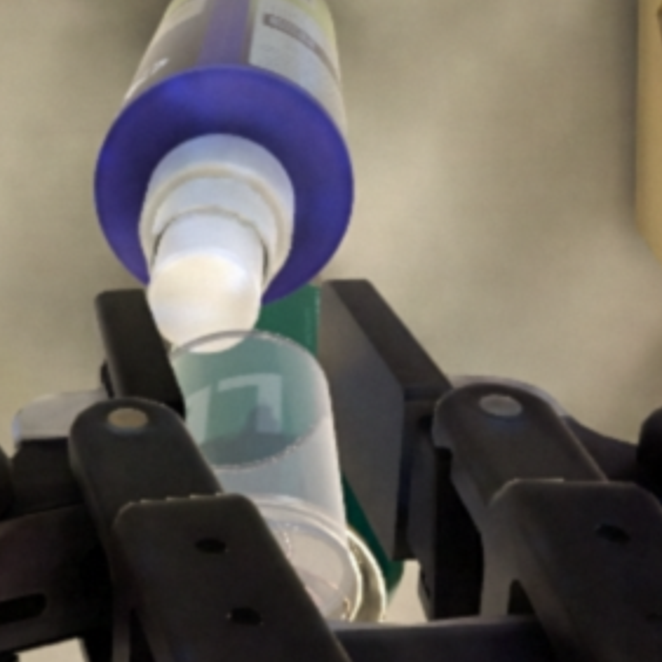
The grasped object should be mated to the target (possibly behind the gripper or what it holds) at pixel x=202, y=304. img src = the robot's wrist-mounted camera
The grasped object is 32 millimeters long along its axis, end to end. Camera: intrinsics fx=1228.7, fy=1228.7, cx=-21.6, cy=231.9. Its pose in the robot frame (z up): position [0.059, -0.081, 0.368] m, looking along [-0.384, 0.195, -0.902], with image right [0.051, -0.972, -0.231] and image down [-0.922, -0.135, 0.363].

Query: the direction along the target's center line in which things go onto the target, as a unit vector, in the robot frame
[0.00, 0.00, -1.00]
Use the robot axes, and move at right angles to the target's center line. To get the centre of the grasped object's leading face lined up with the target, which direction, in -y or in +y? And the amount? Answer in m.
+y, 0.0062 m
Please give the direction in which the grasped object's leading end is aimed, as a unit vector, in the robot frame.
[0.20, 0.22, -0.96]
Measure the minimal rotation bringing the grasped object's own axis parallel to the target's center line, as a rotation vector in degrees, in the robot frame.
[-13, 11, 0]
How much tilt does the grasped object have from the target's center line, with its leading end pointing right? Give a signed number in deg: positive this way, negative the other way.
-12
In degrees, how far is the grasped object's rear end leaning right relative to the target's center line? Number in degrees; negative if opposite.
12
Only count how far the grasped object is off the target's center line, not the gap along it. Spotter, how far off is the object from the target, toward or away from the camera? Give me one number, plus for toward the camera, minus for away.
-2.1 mm
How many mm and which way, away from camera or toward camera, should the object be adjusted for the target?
2.1 mm toward the camera.
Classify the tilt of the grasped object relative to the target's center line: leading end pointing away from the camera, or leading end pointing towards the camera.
Towards
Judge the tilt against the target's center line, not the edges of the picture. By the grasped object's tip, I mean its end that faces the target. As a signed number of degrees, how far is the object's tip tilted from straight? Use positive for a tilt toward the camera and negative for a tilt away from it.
+12°
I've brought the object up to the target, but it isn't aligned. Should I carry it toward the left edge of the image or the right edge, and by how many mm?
The left edge, 6.1 mm
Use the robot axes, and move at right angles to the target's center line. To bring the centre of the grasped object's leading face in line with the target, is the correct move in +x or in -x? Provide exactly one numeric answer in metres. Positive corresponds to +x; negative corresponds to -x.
0.0020
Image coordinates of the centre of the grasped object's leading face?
[232, 401]
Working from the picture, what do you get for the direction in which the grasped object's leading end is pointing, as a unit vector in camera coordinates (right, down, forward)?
[0.02, -0.56, 0.83]
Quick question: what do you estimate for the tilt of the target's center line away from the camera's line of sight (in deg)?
25 deg
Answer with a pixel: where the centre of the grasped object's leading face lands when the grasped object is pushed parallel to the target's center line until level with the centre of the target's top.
[240, 322]
